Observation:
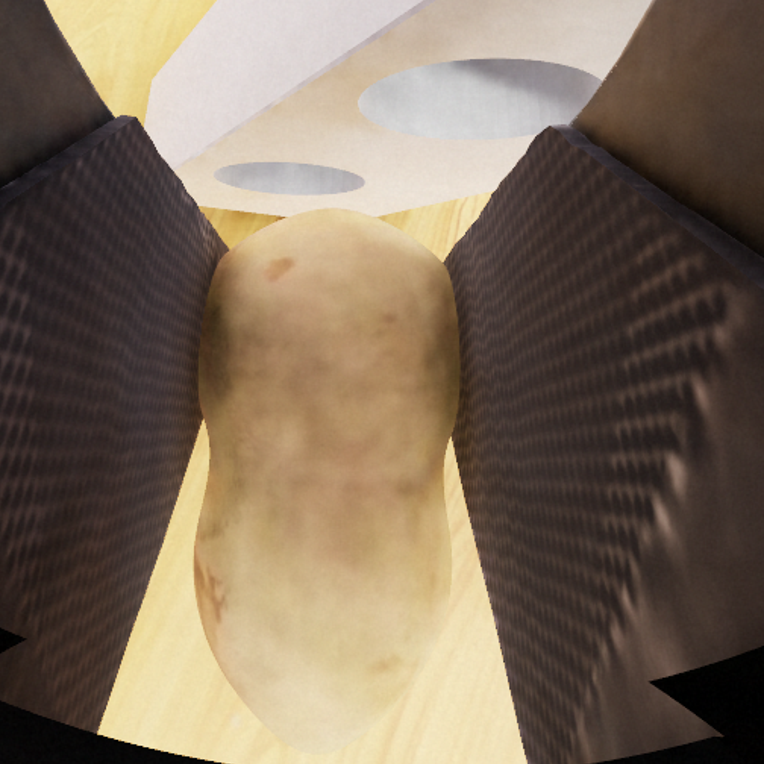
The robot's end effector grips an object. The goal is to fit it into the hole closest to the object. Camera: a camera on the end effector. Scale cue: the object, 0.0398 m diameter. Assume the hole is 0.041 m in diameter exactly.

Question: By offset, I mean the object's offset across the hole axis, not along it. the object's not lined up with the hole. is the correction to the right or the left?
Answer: to the right
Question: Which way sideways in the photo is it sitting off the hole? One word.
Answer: left
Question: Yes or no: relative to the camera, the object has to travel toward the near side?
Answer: No
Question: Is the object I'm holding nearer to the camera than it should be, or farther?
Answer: It's nearer than it should be.
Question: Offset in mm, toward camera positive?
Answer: 5.0 mm
